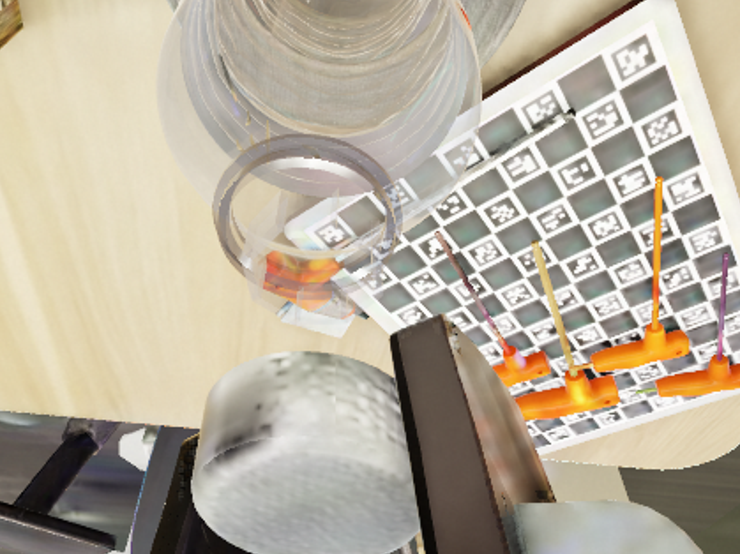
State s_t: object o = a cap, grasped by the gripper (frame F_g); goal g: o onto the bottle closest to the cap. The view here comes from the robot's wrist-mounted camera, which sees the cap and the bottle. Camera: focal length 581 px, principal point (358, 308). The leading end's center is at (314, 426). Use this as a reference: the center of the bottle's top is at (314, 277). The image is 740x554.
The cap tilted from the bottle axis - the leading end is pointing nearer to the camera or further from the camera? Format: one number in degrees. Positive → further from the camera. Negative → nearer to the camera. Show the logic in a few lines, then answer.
Leading end at (314, 426)
10 mm back along its center line: (308, 501)
If it were straight, that would be at (308, 504)
The difference has a component of 3.2 px nearer to the camera
At about 4.28 px/mm, that's 3.2 / 4.28 = 0.7 mm
Its back end leans asin(0.7 / 10) = 4° that way, so its leading end points further from the camera
Answer: 4
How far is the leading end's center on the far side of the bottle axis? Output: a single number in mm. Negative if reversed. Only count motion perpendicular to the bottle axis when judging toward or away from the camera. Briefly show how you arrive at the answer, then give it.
Leading end at (314, 426), bottle at (314, 277)
Gap along the axis ≈ 23.4 mm
Pushed straight on, it lands at (324, 292)
Its miss has a component of 14.1 px further from the camera
Scale that way ≈ 4.94 px/mm
Offset = 14.1 / 4.94 = 2.9 mm
Answer: 2.9
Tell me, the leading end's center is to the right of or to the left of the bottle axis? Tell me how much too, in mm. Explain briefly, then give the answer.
Leading end at (314, 426), bottle at (314, 277)
Gap along the axis ≈ 23.4 mm
Pushed straight on, it lands at (324, 292)
Its miss has a component of 11.0 px to the right
Scale that way ≈ 6.79 px/mm
Offset = 11.0 / 6.79 = 1.6 mm
Answer: 1.6 mm right
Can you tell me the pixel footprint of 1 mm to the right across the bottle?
6.9
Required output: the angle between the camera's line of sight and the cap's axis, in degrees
53
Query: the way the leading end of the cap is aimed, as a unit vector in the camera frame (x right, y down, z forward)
[0.01, -0.66, 0.75]
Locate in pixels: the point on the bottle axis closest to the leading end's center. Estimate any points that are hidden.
(301, 412)
